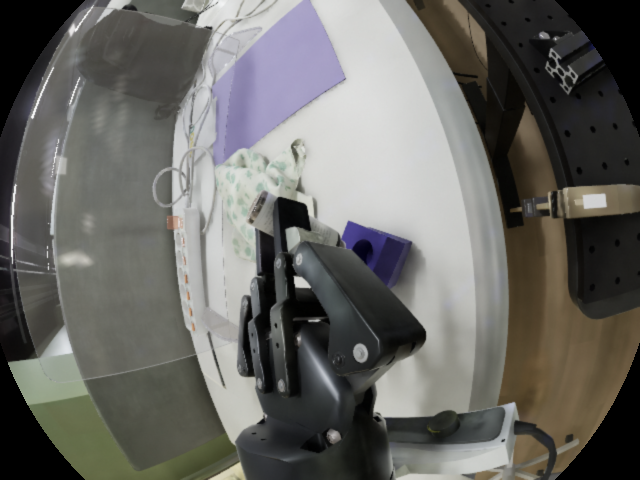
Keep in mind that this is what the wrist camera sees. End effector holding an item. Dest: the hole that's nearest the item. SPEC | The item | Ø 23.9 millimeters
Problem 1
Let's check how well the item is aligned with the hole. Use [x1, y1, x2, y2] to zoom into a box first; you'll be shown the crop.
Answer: [200, 120, 420, 340]
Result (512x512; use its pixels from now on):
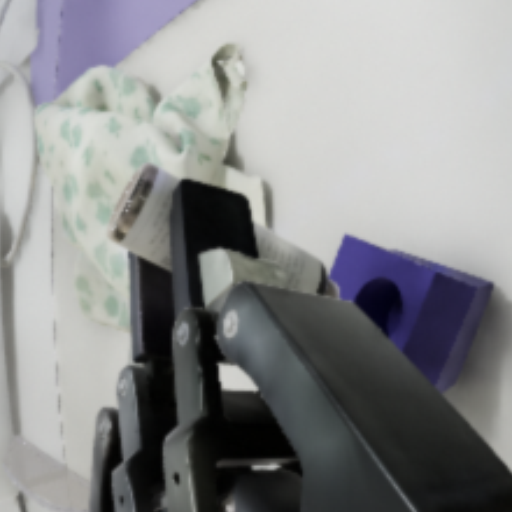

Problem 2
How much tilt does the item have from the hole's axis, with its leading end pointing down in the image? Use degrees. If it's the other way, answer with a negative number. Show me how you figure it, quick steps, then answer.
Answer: Leading end at [322, 304]
50 mm back along its center line: [186, 231]
If it were straight, that would be at [182, 268]
The difference has a component of 36.9 px up in the image
At about 3.67 px/mm, that's 36.9 / 3.67 = 10.1 mm
Its tail end leans asin(10.1 / 50) = 12° that way, so its leading end points down in the image
Answer: +12

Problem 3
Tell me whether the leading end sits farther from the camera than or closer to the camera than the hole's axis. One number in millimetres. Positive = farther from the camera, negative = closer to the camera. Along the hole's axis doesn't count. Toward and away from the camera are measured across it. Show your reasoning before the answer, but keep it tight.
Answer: Leading end at [322, 304], hole at [375, 311]
Gap along the axis ≈ 28.3 mm
Pushed straight in, it lands at [381, 319]
Its miss has a component of 7.9 px closer to the camera
Scale that way ≈ 2.04 px/mm
Offset = 7.9 / 2.04 = 3.9 mm
Answer: -3.9

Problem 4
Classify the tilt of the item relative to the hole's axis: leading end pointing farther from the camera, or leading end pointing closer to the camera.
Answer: Closer
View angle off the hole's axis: 44 degrees
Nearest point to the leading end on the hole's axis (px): [316, 295]
